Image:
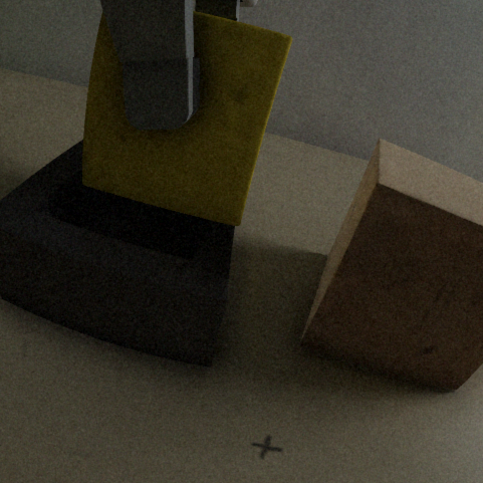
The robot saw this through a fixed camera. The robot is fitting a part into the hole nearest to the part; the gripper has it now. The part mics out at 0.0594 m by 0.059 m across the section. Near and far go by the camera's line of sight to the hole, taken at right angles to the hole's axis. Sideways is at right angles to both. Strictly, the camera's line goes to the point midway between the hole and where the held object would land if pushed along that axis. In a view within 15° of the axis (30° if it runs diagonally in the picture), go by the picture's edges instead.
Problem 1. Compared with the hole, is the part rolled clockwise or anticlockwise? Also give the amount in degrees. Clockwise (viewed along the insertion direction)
1° clockwise

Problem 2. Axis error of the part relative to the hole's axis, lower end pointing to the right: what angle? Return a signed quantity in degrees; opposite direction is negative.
1

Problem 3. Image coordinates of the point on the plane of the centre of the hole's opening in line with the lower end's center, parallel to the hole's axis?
[174, 193]

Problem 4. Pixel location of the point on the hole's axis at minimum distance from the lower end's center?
[137, 173]

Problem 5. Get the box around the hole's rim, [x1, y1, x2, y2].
[33, 150, 215, 260]

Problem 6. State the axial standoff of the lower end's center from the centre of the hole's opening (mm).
9.5

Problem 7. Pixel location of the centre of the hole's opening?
[135, 194]

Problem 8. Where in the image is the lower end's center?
[177, 173]

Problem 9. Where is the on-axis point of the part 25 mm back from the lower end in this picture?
[187, 116]

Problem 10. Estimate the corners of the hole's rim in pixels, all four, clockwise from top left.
[33, 210], [102, 150], [215, 181], [192, 260]

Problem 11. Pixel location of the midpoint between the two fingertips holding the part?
[194, 103]

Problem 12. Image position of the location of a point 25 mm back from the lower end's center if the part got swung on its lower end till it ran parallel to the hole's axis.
[189, 116]

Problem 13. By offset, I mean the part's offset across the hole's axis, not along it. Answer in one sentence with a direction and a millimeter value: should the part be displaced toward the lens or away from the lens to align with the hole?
It should be displaced 5.5 mm toward the lens.

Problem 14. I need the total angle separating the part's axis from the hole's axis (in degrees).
1
